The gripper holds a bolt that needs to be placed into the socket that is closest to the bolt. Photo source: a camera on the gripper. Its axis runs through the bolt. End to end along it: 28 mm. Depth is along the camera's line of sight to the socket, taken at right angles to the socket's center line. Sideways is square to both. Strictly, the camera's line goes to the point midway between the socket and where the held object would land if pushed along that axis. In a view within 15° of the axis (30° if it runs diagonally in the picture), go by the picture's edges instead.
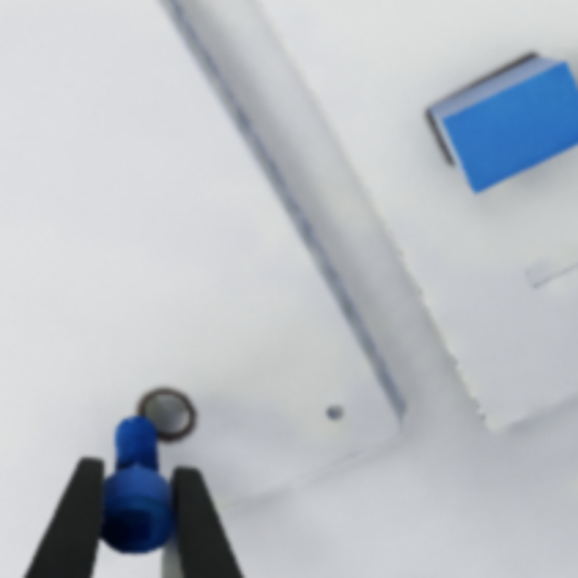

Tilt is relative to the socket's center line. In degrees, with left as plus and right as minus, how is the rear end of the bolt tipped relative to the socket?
-15°

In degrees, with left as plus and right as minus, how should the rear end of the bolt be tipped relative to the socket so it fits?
+15°

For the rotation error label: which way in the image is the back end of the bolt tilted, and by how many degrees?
Right, 15°

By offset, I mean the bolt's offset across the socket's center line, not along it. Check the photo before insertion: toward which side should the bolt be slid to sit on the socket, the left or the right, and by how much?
The right, 3.6 mm

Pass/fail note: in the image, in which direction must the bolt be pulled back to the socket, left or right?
Right
